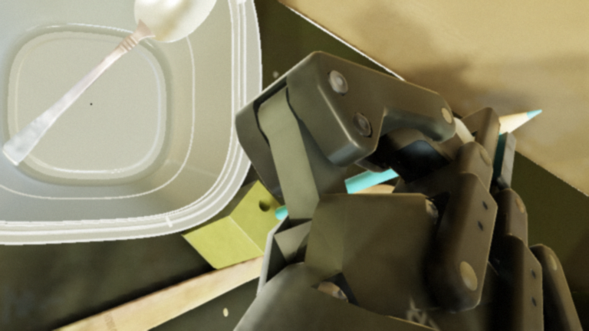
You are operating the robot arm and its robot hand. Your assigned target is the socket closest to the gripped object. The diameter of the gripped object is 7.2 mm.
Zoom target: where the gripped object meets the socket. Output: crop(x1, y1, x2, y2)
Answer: crop(230, 180, 330, 280)
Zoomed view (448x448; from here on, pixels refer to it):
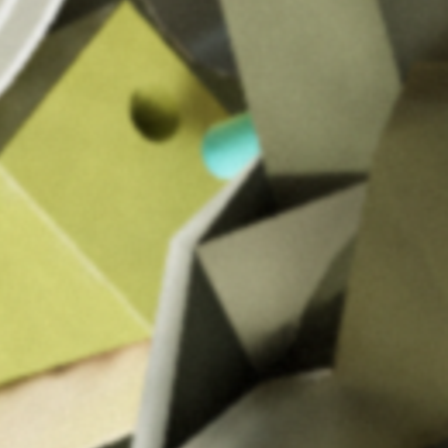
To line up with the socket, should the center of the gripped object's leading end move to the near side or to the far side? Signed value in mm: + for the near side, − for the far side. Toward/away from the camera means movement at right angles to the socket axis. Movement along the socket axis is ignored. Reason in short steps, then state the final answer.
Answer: Leading end at [220, 153], socket at [154, 112]
Gap along the axis ≈ 3.6 mm
Pushed straight in, it lands at [203, 160]
Its miss has a component of 27.0 px to the far side
Scale that way ≈ 6.14 px/mm
Offset = 27.0 / 6.14 = 4.4 mm
Answer: 4.4
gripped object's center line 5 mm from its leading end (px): [244, 144]
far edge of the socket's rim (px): [177, 103]
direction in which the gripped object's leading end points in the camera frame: [-0.61, 0.30, 0.73]
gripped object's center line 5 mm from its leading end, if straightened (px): [244, 144]
